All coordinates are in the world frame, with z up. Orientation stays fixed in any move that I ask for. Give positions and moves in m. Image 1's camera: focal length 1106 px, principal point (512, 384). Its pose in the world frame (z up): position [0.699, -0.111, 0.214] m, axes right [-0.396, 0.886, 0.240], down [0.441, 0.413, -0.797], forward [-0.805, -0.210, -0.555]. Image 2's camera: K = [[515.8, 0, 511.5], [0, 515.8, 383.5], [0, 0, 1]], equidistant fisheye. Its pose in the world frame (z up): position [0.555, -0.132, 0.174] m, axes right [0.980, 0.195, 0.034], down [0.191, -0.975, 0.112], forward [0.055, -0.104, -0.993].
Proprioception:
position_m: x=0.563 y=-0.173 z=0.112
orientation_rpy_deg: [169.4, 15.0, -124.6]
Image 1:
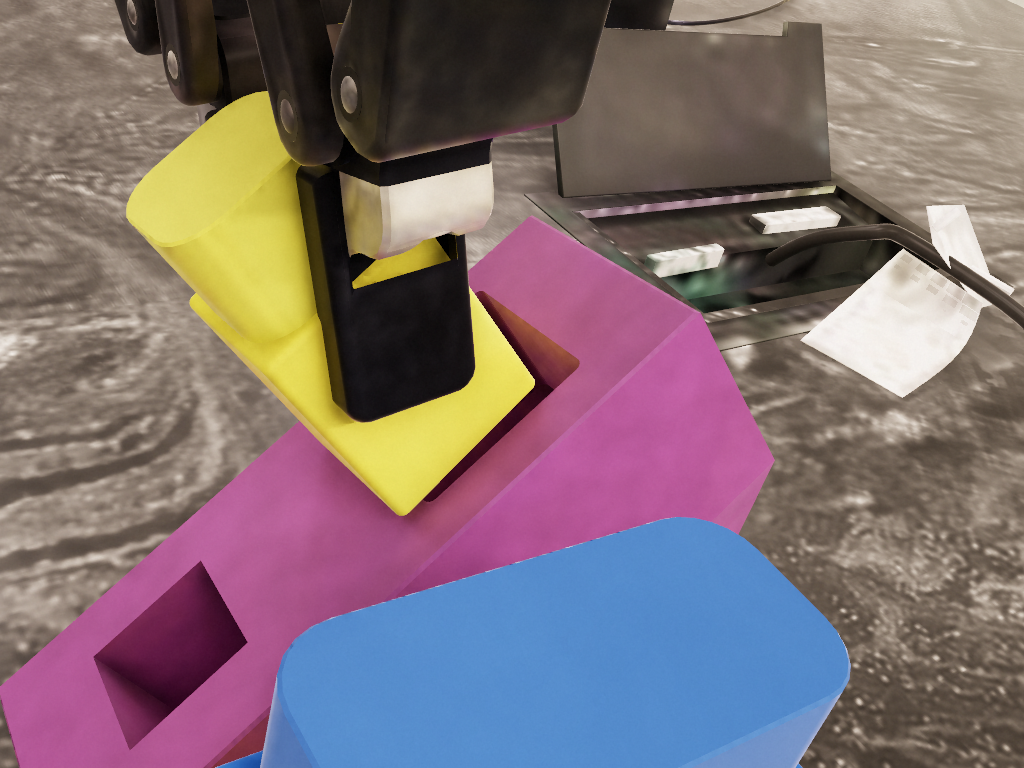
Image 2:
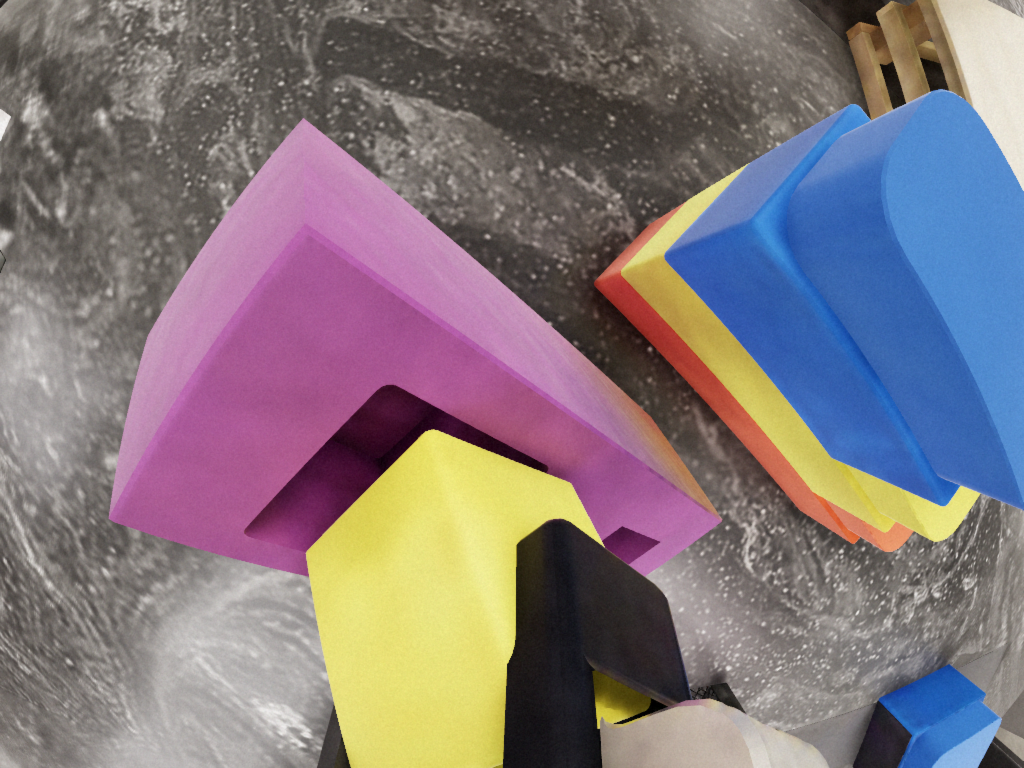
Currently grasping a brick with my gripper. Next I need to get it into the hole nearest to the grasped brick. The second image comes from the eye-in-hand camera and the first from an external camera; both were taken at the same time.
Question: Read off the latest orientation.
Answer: [169.4, 15.0, -124.6]
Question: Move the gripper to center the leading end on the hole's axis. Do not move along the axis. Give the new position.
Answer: x=0.557 y=-0.171 z=0.116
